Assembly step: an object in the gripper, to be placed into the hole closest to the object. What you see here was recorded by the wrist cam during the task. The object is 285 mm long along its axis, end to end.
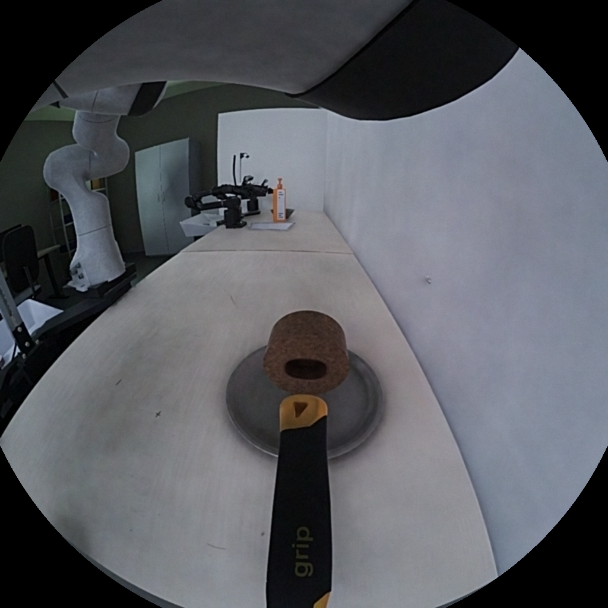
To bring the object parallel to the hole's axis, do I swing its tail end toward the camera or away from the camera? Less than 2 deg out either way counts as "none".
Away
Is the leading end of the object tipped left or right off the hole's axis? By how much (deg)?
Left, 1 deg
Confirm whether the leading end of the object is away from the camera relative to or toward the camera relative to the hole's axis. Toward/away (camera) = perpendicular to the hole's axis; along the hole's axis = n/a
Toward
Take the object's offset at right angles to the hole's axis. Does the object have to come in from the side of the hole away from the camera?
No
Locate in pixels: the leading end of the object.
(303, 401)
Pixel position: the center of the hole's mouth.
(305, 369)
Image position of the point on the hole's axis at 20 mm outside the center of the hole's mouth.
(304, 385)
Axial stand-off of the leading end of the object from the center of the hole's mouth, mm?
44.3 mm
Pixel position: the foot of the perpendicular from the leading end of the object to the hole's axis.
(303, 406)
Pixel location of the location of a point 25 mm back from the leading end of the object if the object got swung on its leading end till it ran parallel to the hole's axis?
(301, 427)
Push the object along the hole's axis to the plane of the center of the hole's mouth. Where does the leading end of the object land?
(306, 363)
